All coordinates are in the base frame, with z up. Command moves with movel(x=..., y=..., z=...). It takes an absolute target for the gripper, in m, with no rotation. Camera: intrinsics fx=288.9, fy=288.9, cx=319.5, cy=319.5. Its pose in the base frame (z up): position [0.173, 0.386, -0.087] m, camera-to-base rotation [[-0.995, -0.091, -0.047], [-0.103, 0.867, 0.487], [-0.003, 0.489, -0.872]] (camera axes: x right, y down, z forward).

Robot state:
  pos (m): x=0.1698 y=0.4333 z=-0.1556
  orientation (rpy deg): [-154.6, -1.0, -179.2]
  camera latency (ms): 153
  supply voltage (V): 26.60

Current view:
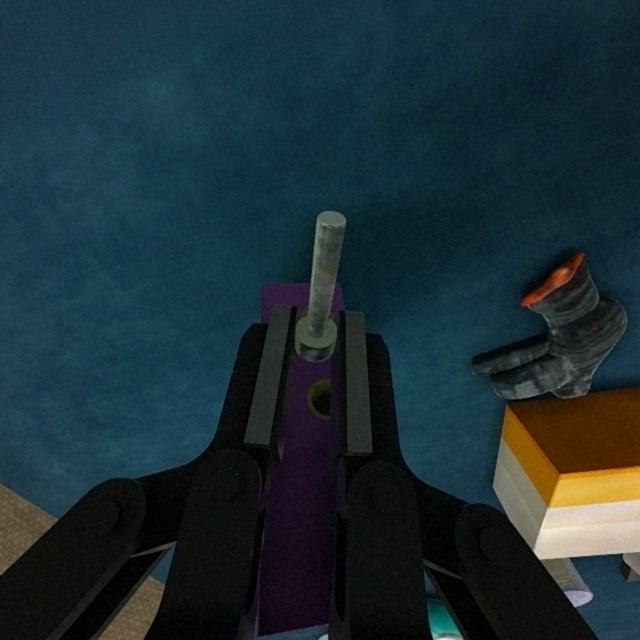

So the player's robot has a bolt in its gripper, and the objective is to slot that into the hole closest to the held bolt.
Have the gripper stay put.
movel(x=0.1698, y=0.4333, z=-0.1556)
